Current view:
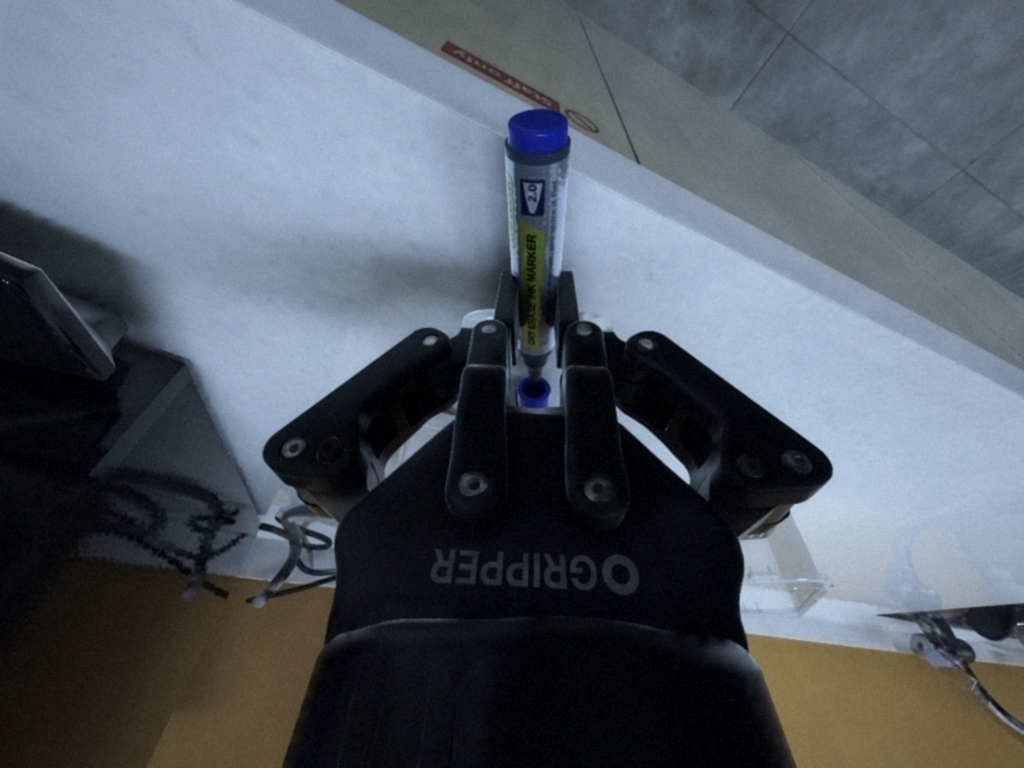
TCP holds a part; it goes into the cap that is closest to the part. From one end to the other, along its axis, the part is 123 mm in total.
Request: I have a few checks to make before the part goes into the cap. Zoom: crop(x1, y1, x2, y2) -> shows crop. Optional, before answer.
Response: crop(490, 320, 590, 420)
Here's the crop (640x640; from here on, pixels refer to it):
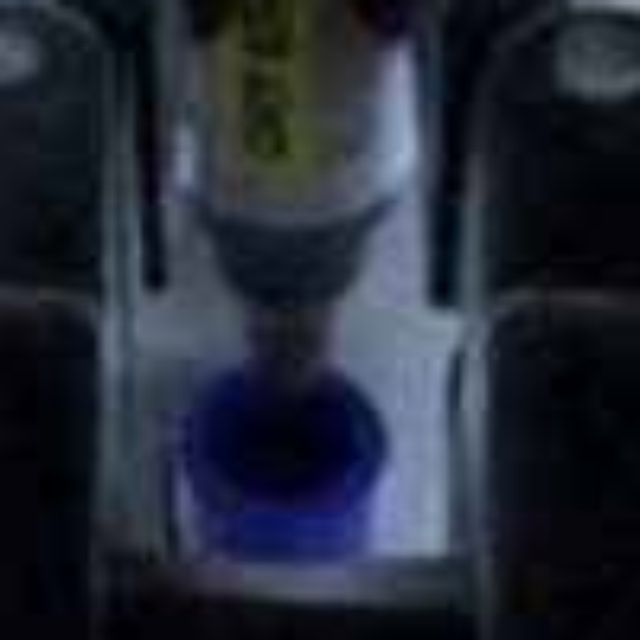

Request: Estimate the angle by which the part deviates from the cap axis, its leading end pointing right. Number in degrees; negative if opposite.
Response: 0

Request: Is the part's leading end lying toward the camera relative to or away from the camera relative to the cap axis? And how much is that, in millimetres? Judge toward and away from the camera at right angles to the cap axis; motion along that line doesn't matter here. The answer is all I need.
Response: 1.7 mm away

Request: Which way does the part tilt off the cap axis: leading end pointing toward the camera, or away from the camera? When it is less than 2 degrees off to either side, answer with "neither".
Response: Away

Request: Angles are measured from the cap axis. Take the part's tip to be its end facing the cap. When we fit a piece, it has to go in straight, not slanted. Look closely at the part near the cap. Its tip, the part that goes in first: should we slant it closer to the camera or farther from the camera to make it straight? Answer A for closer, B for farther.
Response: A

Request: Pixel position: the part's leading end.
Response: (286, 397)

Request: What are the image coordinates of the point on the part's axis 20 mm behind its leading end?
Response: (287, 251)

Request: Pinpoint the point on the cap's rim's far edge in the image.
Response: (283, 377)

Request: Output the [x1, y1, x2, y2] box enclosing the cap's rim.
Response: [203, 377, 361, 501]

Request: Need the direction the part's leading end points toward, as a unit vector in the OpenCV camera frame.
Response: [0.04, 0.57, 0.82]

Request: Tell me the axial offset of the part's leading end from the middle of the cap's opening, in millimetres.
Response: 3.6

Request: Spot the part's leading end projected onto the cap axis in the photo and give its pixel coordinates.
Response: (282, 413)

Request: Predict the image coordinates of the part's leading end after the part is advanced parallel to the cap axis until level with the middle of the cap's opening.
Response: (285, 422)
